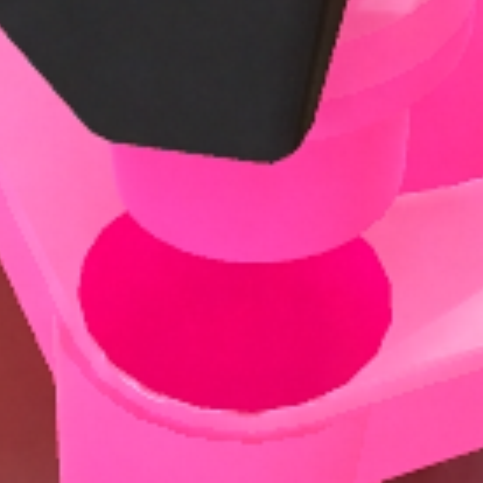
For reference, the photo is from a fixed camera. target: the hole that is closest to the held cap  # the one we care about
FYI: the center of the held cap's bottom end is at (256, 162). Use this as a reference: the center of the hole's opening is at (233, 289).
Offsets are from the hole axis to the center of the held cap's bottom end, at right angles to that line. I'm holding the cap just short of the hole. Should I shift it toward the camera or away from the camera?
I should shift it toward the camera.
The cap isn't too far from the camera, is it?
Yes, it is.
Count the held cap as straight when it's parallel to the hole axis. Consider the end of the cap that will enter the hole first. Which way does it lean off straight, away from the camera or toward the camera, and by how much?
Toward the camera, 2°
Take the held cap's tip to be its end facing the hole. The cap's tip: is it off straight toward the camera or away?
Toward, by 2°.
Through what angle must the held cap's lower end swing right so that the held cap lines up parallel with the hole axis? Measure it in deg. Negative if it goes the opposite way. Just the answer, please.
-5
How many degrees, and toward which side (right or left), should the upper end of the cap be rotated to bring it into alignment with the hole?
5° to the right
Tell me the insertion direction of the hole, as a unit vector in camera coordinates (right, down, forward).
[0.04, 0.69, 0.72]
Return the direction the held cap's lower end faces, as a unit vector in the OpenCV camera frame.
[0.12, 0.72, 0.68]
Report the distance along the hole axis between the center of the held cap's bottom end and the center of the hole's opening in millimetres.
7.2 mm
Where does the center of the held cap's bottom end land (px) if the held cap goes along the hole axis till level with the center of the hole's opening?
(250, 227)
